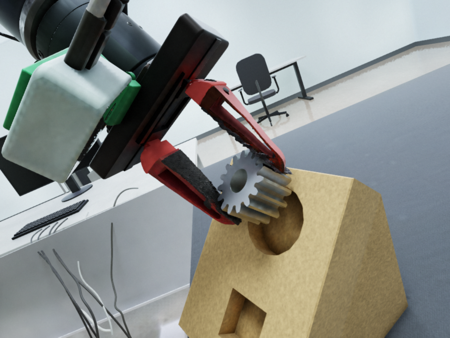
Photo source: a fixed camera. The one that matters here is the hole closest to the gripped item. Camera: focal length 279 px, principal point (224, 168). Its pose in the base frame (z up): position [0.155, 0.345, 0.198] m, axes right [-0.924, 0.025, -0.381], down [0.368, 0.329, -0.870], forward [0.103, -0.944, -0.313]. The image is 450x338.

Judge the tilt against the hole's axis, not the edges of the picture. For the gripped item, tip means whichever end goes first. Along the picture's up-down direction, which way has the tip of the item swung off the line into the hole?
Downward
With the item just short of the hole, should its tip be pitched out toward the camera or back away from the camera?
Back away from the camera
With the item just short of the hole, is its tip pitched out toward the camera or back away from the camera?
Out toward the camera
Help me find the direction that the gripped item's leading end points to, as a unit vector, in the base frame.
[-0.52, -0.37, -0.77]
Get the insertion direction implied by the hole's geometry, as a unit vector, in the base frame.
[-0.51, -0.46, -0.72]
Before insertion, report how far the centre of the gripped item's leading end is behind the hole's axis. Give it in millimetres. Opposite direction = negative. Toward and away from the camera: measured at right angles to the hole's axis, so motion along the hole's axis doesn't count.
8.7
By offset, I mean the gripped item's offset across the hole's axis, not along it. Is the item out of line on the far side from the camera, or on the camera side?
On the far side from the camera, 8.7 mm.
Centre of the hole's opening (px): (273, 219)
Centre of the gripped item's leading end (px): (266, 193)
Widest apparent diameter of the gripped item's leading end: 64 px
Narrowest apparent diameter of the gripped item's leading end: 44 px
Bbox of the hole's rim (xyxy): [247, 185, 303, 255]
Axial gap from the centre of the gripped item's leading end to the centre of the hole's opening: 3.7 mm
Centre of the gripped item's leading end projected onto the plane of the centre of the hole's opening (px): (270, 194)
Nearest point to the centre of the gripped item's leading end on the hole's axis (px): (269, 218)
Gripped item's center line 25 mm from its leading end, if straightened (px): (239, 183)
